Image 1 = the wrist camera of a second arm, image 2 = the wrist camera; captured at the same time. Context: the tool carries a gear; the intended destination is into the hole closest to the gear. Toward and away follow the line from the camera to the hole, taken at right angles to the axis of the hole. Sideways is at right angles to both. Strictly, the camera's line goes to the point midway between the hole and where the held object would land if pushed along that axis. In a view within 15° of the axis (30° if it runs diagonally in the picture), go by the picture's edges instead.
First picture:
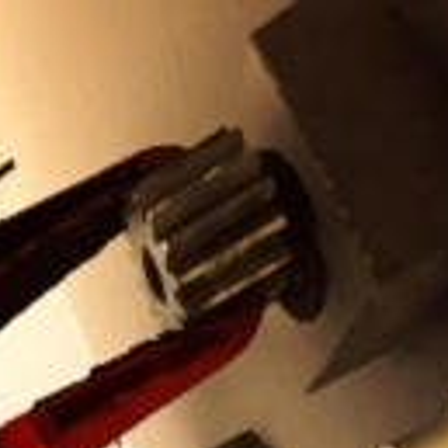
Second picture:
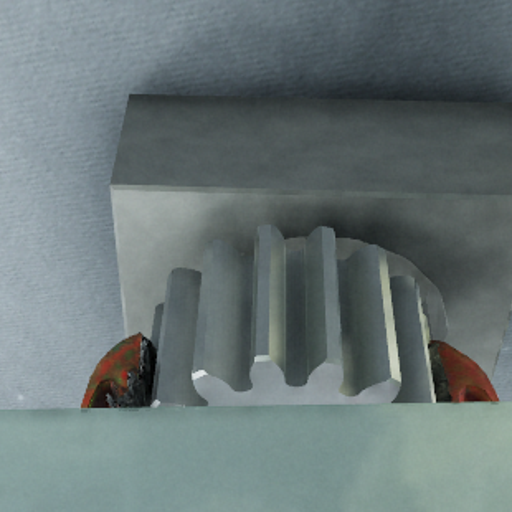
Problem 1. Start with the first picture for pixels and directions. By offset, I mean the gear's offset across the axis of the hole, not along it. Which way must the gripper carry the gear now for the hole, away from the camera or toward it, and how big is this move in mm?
Away from the camera, 8.7 mm.

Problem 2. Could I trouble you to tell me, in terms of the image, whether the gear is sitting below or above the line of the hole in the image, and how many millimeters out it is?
Above, 9.3 mm

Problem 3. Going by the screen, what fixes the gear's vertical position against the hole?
Bring it lower

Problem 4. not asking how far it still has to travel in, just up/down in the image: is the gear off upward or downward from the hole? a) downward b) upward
b
